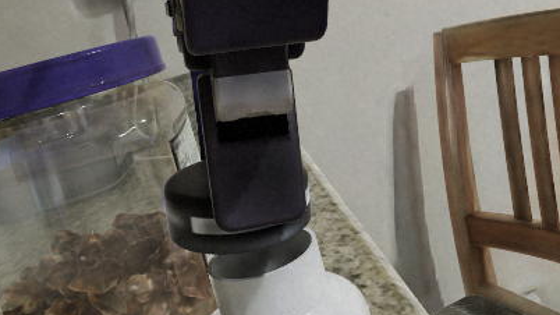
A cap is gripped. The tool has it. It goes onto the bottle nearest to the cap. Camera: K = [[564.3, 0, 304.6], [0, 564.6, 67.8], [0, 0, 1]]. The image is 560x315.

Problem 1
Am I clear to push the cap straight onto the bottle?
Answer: Not yet. Swing the cap's rear end 9° left and 5° to the far side, pivoting on its bottom. Move the cap 3 mm right and 2 mm to the near side. Then slide it straight on.
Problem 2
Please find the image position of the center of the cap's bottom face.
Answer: [240, 221]
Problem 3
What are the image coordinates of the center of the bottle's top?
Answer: [261, 251]
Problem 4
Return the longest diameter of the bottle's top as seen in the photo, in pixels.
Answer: 113 px
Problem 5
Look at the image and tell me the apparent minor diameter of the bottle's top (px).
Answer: 45 px
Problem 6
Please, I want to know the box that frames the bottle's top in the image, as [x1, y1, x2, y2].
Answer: [207, 225, 315, 281]
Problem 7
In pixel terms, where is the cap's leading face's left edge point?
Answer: [168, 233]
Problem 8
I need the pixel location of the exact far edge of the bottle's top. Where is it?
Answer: [255, 231]
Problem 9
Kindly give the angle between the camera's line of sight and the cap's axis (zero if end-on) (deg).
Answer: 67°
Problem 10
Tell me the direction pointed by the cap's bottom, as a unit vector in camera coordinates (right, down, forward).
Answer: [0.08, 0.98, 0.16]
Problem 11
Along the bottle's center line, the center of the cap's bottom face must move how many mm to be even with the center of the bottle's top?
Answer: 9 mm
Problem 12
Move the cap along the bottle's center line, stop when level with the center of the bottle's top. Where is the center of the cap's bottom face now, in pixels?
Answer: [249, 251]
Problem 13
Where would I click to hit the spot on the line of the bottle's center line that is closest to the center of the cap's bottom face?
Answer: [253, 220]
